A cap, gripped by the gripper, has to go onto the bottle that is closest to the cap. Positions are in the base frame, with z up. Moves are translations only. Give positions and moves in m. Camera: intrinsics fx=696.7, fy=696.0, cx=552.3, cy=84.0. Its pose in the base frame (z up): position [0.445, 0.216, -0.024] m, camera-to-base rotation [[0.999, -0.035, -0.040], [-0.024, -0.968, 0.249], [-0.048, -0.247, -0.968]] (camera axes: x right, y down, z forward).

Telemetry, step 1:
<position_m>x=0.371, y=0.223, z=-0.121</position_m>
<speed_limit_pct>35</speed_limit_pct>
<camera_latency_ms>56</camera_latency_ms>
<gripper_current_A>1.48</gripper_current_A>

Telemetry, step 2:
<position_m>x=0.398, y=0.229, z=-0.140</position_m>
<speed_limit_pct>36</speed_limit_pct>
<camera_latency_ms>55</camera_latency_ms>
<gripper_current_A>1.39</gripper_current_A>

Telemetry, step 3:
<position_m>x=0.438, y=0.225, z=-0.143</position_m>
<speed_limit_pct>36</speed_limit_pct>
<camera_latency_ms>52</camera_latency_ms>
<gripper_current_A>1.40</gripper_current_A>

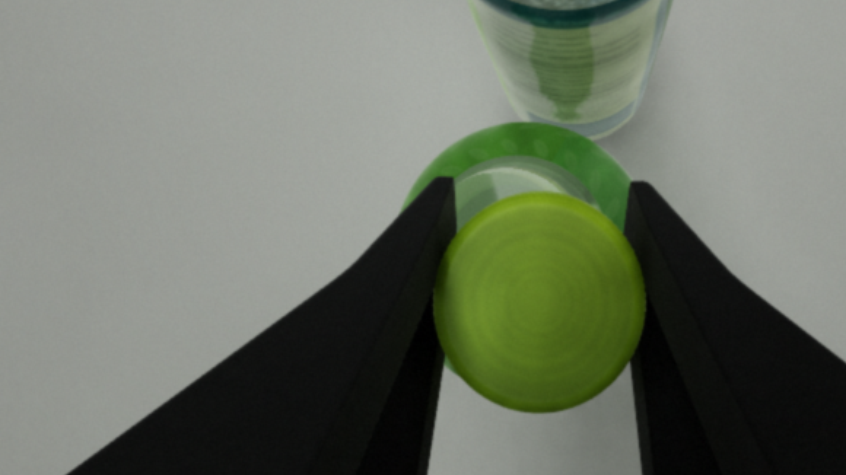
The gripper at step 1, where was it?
x=0.371, y=0.223, z=-0.121
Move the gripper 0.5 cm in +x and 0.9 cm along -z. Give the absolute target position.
x=0.443, y=0.225, z=-0.152
